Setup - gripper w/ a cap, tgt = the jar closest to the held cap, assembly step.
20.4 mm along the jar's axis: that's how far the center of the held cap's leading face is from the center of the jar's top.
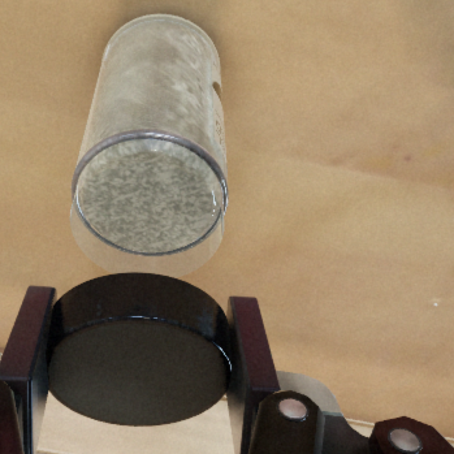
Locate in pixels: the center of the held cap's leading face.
[137, 331]
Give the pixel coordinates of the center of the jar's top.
[146, 225]
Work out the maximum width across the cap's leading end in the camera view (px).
182 px
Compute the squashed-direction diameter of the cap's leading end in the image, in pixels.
110 px
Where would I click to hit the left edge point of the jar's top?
[69, 218]
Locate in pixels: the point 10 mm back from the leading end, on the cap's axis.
[136, 368]
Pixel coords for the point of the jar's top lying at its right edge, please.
[224, 233]
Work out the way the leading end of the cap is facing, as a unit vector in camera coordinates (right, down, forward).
[0.03, -0.59, 0.81]
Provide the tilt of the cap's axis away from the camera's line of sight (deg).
55°
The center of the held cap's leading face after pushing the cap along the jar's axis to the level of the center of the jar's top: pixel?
[143, 270]
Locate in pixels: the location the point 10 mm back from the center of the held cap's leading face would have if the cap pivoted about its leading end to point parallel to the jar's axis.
[134, 365]
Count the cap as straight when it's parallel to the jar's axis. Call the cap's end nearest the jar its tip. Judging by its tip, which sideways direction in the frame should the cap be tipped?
Right
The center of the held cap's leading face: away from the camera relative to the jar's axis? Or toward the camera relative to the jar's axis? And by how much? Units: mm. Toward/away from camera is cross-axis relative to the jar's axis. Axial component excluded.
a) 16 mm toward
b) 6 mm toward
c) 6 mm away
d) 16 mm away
d
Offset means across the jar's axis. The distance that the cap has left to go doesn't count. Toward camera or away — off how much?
16 mm away from the camera.
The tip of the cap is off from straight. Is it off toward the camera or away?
toward
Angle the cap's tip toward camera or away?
away
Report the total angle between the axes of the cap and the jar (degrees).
6°
